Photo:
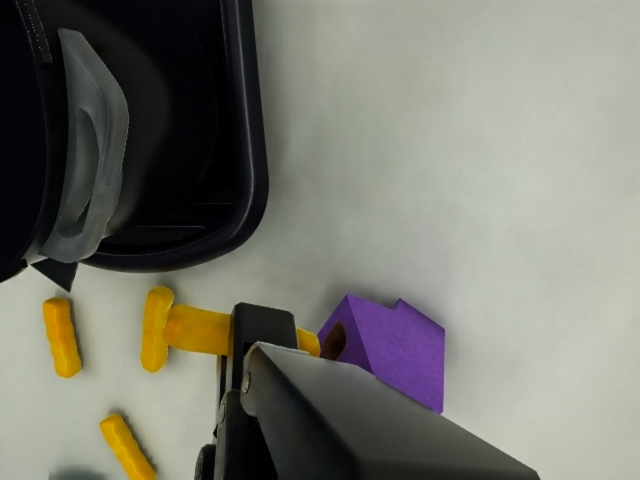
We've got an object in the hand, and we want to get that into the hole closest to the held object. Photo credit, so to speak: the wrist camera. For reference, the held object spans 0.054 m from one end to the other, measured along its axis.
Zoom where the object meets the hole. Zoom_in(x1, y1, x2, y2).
zoom_in(230, 240, 470, 480)
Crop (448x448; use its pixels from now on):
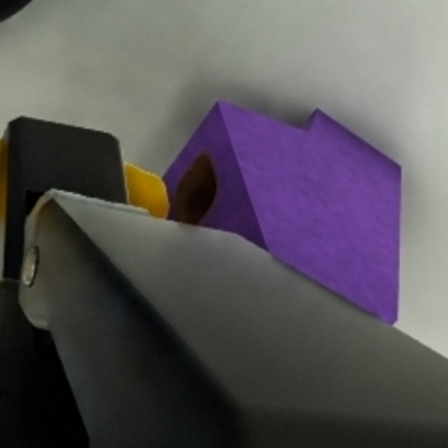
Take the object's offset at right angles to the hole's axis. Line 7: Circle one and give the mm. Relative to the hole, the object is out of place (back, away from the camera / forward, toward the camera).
Forward, toward the camera, 7.3 mm
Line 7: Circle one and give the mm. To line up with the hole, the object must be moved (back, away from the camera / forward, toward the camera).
Back, away from the camera, 7.3 mm
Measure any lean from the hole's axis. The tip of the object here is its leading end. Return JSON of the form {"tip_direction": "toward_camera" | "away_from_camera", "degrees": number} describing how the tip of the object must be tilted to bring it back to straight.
{"tip_direction": "away_from_camera", "degrees": 5}
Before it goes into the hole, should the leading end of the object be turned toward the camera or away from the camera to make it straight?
away
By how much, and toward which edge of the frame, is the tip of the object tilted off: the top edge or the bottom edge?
4° toward the top edge
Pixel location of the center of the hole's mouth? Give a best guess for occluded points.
x=194, y=193
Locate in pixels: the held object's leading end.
x=161, y=210
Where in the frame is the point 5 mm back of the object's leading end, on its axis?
x=138, y=206
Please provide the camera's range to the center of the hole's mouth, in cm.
16.7 cm
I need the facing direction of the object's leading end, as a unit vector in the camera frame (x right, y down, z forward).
[0.91, 0.27, 0.33]
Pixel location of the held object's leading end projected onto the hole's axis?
x=152, y=180
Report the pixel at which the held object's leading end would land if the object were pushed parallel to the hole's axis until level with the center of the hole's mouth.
x=205, y=223
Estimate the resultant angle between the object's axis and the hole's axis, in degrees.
6°
